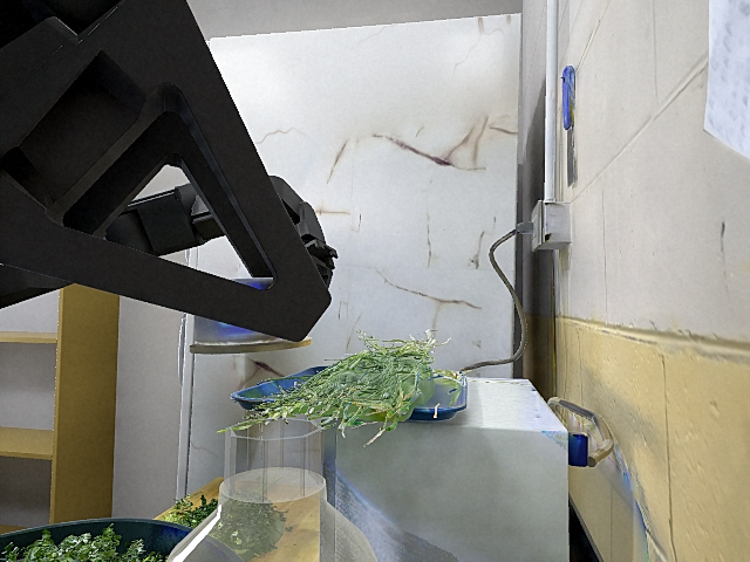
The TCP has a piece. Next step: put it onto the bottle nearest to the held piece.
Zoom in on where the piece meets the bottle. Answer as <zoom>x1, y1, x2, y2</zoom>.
<zoom>110, 240, 370, 500</zoom>
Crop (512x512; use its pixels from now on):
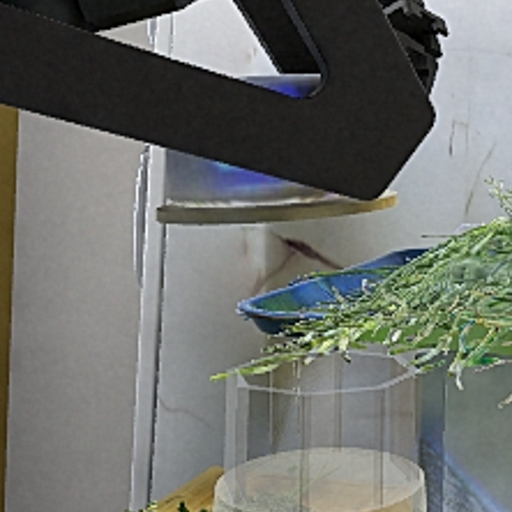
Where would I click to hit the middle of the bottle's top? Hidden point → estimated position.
(324, 370)
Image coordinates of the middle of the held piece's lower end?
(280, 210)
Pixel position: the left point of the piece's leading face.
(156, 219)
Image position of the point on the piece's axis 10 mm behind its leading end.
(277, 139)
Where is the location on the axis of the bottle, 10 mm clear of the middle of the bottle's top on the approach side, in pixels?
(325, 294)
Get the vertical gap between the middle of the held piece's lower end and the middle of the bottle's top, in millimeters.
20.5
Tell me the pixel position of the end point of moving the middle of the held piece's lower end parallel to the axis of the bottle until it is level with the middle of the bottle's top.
(276, 359)
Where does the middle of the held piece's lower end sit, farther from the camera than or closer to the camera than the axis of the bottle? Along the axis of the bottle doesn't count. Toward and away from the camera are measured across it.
Farther
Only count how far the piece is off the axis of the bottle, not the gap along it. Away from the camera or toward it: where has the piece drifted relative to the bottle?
Away from it
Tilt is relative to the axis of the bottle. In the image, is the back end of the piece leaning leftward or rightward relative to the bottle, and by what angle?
Leftward, 4°
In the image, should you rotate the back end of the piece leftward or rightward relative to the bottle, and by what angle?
Rightward, 4°
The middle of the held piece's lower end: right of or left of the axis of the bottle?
Left
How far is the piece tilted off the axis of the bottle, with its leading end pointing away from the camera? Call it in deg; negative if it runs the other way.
0
